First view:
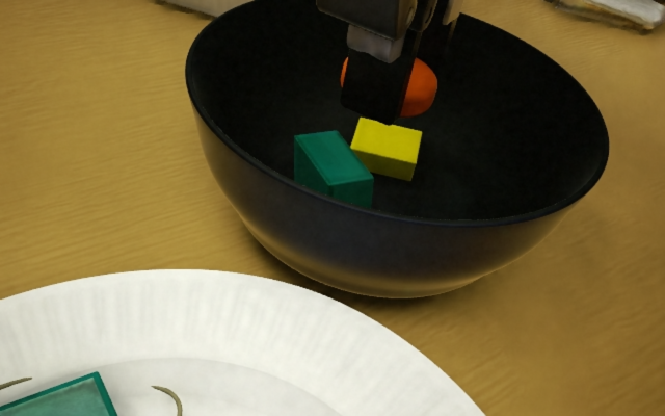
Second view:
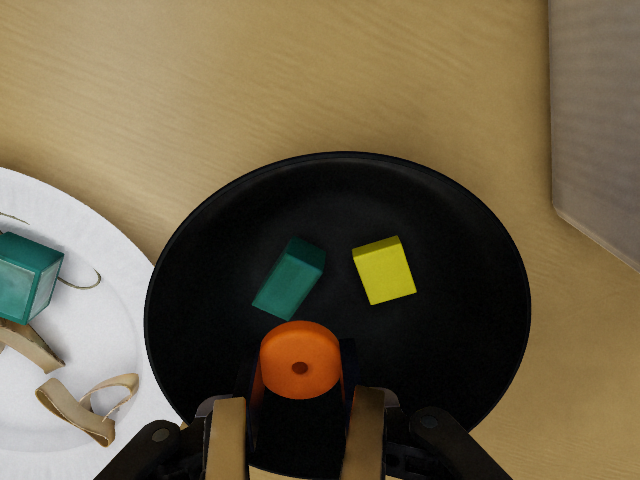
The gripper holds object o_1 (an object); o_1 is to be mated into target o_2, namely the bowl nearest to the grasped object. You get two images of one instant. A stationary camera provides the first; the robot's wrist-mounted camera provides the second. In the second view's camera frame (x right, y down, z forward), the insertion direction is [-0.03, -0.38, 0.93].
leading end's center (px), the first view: [385, 92]
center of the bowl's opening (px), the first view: [400, 81]
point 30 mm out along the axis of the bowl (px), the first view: [418, 12]
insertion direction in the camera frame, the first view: [-0.16, 0.75, 0.64]
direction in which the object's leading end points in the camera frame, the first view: [-0.18, 0.73, 0.66]
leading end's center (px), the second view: [300, 353]
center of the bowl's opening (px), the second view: [339, 345]
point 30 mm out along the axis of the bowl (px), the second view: [346, 393]
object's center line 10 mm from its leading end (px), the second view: [299, 368]
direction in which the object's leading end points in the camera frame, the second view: [-0.03, -0.40, 0.92]
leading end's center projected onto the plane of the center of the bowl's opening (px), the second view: [300, 348]
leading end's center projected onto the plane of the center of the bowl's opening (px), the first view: [384, 99]
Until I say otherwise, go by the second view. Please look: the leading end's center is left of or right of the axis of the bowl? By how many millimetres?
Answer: left, 17.6 mm
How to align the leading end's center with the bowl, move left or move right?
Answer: right
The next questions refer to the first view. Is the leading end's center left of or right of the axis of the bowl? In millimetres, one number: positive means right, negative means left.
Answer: -4.6
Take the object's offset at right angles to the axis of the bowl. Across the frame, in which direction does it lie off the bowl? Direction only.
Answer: left
